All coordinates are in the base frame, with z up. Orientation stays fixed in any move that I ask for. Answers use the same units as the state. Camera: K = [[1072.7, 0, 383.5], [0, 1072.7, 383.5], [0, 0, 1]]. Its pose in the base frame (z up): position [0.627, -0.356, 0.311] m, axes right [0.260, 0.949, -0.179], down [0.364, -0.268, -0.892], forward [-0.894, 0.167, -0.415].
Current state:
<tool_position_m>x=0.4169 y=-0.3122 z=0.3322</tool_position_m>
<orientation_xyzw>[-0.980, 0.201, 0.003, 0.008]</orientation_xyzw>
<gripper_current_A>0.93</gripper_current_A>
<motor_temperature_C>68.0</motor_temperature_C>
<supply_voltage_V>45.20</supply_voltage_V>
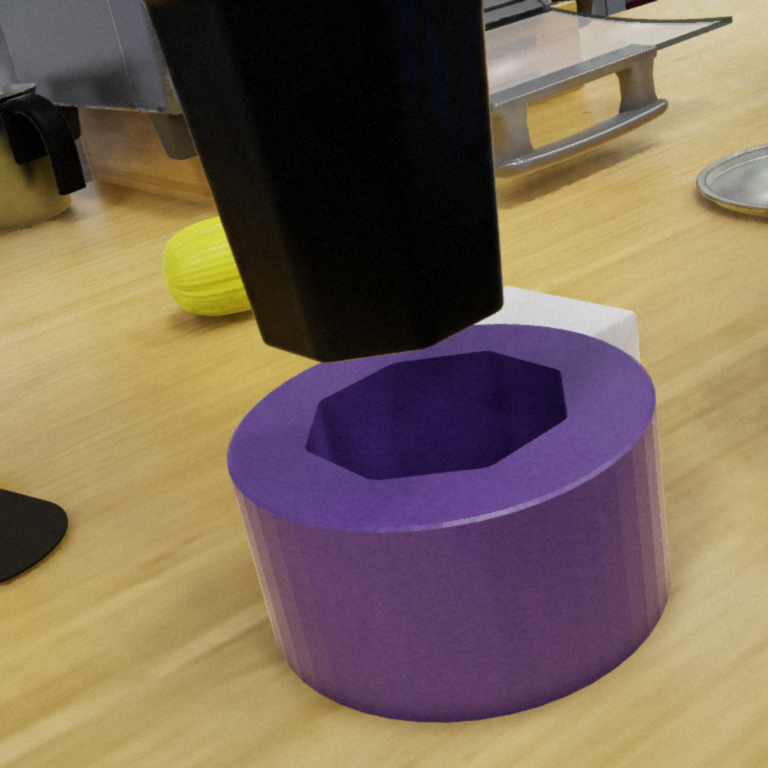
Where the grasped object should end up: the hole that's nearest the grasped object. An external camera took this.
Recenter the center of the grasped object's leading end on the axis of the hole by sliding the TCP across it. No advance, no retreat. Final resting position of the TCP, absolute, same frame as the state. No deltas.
x=0.4050 y=-0.3025 z=0.3322
